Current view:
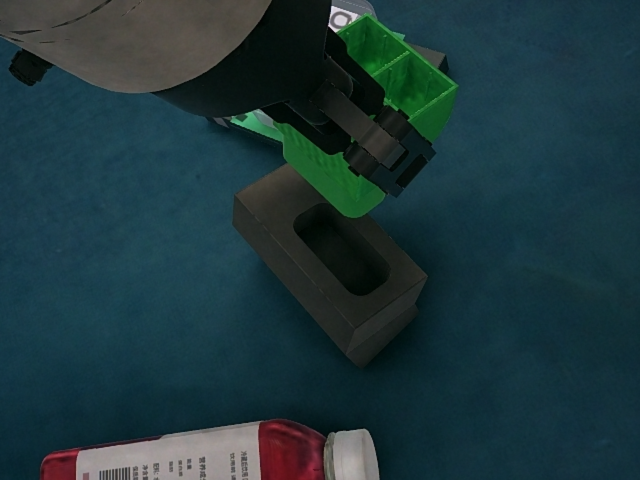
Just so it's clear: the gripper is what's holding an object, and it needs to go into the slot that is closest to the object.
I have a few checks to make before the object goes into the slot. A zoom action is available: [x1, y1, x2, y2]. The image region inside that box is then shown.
[190, 50, 480, 340]
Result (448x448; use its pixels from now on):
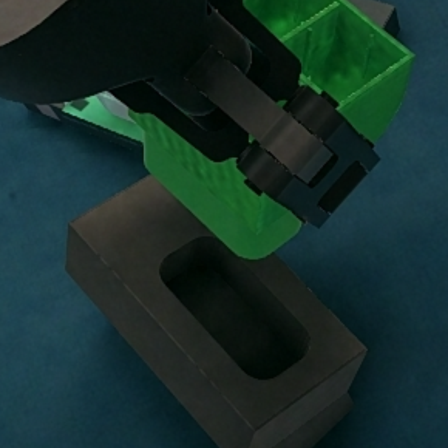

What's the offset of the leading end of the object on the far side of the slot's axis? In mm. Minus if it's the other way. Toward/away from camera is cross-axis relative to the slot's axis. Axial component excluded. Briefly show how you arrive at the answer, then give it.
Leading end at (221, 189), slot at (234, 305)
Gap along the axis ≈ 37.1 mm
Pushed straight in, it lands at (207, 250)
Its miss has a component of 47.0 px to the far side
Scale that way ≈ 2.35 px/mm
Offset = 47.0 / 2.35 = 20.0 mm
Answer: 20.0

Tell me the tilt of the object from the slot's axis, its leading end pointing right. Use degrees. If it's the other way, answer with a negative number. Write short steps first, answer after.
Leading end at (221, 189)
10 mm back along its center line: (222, 171)
If it were straight, that would be at (225, 171)
The difference has a component of 2.7 px left
At about 3.04 px/mm, that's 2.7 / 3.04 = 0.9 mm
Its rear end leans asin(0.9 / 10) = 5° that way, so its leading end points right
Answer: 5

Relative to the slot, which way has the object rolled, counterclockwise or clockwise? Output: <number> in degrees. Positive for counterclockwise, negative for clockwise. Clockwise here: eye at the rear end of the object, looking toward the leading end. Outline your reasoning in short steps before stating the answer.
Across its leading end, its midline runs from (164, 136) to (281, 245)
Matched to the slot, that would run from (166, 135) to (279, 247)
So it's rolled about 2° counterclockwise
Answer: 2

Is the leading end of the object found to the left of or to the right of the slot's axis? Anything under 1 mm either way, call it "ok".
Left

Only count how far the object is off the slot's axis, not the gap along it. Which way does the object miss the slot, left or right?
left
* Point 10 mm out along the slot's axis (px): (238, 290)
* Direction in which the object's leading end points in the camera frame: [-0.03, 0.51, 0.86]
